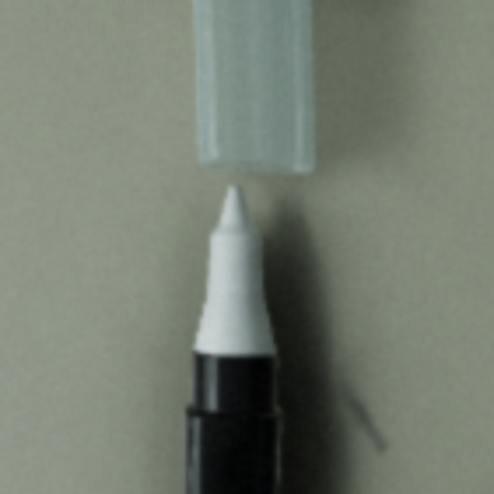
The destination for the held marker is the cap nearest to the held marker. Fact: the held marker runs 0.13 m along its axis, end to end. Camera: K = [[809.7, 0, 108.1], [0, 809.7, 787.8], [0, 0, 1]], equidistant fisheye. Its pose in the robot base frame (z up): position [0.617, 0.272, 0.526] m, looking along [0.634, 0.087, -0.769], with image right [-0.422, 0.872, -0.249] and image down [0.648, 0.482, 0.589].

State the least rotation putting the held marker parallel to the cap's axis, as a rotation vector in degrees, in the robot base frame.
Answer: [0, 0, 0]
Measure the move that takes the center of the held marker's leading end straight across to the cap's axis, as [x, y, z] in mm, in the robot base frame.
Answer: [-1.0, 2.0, 1.4]
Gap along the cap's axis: 1.7 mm
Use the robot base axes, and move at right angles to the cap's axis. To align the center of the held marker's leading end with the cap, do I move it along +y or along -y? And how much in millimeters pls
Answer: 2.0 mm +y
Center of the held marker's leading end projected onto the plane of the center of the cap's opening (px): [235, 168]
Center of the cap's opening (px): [257, 166]
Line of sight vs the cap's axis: 83°
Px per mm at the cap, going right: 10.8
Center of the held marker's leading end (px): [235, 184]
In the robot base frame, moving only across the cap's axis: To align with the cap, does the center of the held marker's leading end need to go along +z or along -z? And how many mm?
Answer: Unclear from this view: somewhere between 3.0 mm -z and 7.0 mm +z. A closer look or another angle would help.
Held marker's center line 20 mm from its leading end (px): [234, 376]
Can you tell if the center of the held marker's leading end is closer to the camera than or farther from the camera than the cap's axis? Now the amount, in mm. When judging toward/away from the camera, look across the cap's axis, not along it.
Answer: Unclear from this view: probably between 8.0 mm closer and 5.0 mm farther. I'd look again from closer, or from another side.
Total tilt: 0°
